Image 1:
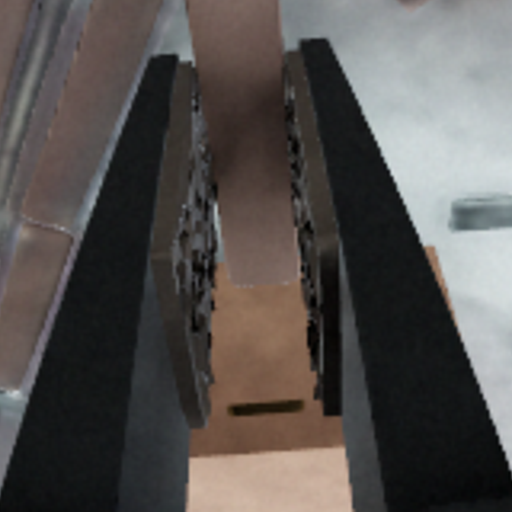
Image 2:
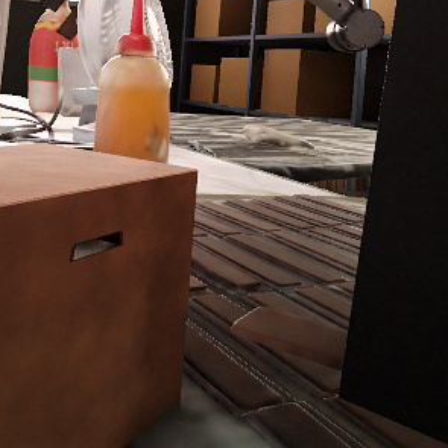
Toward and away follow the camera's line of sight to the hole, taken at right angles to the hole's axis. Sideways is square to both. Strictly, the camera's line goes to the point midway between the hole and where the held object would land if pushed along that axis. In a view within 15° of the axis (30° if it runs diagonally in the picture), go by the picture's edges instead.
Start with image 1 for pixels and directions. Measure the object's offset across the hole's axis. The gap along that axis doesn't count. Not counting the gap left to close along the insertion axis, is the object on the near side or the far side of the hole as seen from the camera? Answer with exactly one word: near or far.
far
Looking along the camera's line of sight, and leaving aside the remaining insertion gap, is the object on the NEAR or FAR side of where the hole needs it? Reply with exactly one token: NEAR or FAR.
FAR
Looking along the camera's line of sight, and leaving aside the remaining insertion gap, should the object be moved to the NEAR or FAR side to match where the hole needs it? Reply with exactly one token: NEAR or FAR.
NEAR
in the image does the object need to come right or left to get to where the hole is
left
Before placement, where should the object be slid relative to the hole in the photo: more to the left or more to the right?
It should be slid more to the left.
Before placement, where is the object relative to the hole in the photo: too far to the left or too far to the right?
It's too far to the right.
